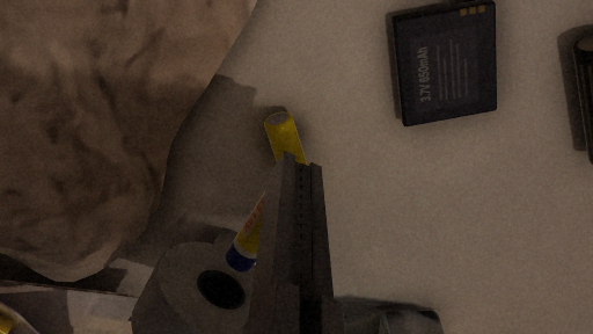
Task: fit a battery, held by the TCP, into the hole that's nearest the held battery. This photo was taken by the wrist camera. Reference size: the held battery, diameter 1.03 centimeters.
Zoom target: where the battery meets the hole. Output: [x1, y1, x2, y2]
[140, 184, 290, 334]
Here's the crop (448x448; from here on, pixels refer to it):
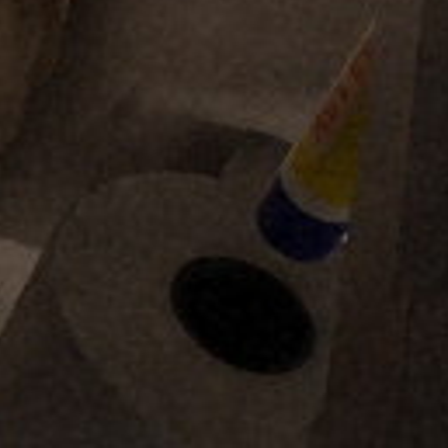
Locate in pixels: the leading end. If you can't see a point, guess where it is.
(287, 238)
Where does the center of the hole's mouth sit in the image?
(243, 314)
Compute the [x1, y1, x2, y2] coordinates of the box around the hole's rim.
[179, 263, 306, 367]
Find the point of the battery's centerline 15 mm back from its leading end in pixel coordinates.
(345, 151)
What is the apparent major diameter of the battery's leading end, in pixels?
81 px
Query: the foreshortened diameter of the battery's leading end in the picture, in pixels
53 px
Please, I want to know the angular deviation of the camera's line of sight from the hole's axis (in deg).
51°
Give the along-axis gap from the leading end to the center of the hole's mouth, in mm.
10.9 mm
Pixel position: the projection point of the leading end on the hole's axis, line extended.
(283, 248)
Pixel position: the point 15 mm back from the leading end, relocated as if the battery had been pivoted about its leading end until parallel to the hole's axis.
(345, 144)
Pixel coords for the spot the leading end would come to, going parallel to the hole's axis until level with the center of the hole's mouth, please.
(248, 304)
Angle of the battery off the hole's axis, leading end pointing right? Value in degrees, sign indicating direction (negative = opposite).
-2
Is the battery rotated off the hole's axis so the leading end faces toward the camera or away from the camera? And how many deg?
Away, 4°
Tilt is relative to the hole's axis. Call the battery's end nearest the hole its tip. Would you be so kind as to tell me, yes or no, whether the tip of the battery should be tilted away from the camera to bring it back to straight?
No
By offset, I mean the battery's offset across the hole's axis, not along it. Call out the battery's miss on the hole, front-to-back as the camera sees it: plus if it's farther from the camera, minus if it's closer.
+2.0 mm
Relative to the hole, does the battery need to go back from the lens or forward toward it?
Forward toward the lens, 2.0 mm.
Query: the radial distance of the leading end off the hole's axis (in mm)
2.0 mm
